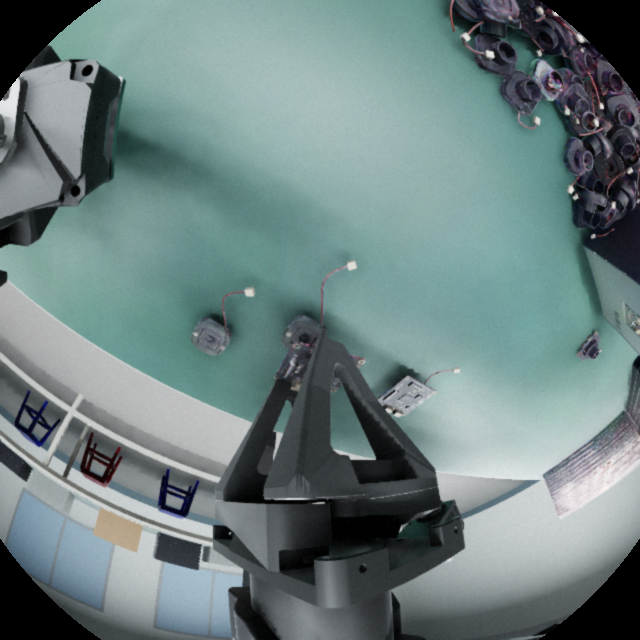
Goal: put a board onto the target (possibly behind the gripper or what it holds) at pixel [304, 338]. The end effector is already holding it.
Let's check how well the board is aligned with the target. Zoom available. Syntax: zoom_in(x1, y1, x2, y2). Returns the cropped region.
zoom_in(240, 280, 380, 420)
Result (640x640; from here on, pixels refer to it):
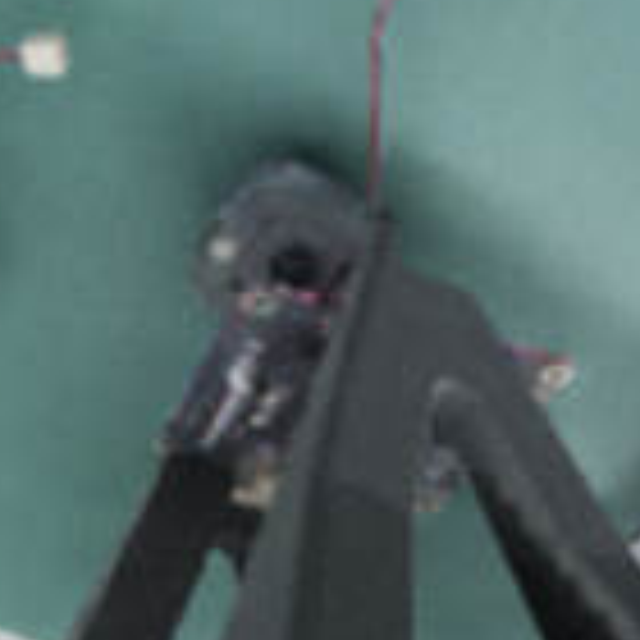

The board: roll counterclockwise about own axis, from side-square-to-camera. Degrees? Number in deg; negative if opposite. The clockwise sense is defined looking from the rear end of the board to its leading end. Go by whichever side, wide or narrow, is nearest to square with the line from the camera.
-21

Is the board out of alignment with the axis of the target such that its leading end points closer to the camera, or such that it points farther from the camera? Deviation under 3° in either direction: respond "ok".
closer

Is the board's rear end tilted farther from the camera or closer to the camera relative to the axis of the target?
farther

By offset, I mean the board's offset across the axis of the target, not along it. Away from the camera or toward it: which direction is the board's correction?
Away from the camera.

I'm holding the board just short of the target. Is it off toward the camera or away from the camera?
It's off toward the camera.

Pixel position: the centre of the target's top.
(293, 268)

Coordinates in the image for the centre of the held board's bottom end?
(353, 403)

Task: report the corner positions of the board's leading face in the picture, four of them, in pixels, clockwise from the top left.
(251, 270), (576, 355), (431, 501), (155, 440)

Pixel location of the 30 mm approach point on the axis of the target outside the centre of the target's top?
(287, 432)

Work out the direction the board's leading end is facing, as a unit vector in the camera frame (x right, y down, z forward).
[0.02, -0.74, 0.67]

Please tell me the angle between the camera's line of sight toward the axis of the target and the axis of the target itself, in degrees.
40°

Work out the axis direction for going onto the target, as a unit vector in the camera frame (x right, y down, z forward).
[-0.02, -0.58, 0.81]

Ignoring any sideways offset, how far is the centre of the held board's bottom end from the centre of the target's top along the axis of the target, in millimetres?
27.2 mm

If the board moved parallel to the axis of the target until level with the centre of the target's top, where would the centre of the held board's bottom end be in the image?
(351, 256)
